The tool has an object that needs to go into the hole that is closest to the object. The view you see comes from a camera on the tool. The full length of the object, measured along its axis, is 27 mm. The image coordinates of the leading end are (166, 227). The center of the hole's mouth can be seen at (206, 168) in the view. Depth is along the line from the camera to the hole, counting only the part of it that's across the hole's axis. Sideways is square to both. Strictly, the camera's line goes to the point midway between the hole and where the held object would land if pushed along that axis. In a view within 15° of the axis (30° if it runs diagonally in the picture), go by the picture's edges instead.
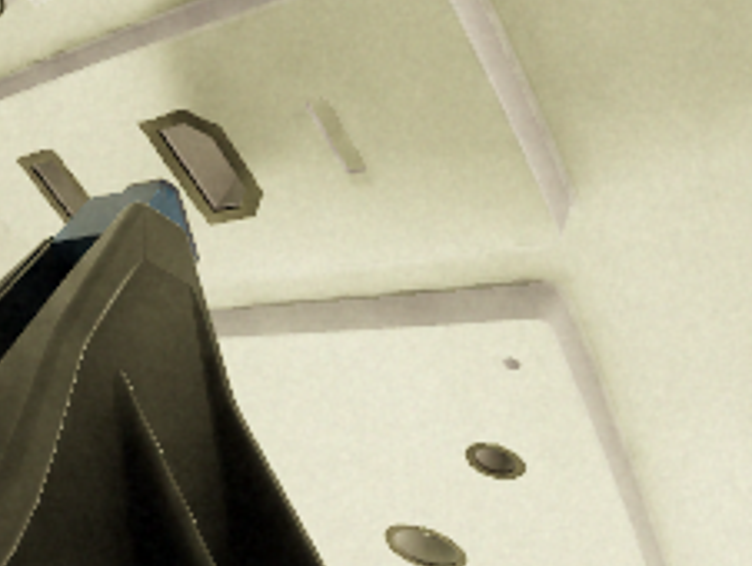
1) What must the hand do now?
Tilt the object's tail end 25 deg away from the camera, pivoting on its leading end. Then push it straight in.
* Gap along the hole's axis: 14.9 mm
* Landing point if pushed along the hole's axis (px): (207, 168)
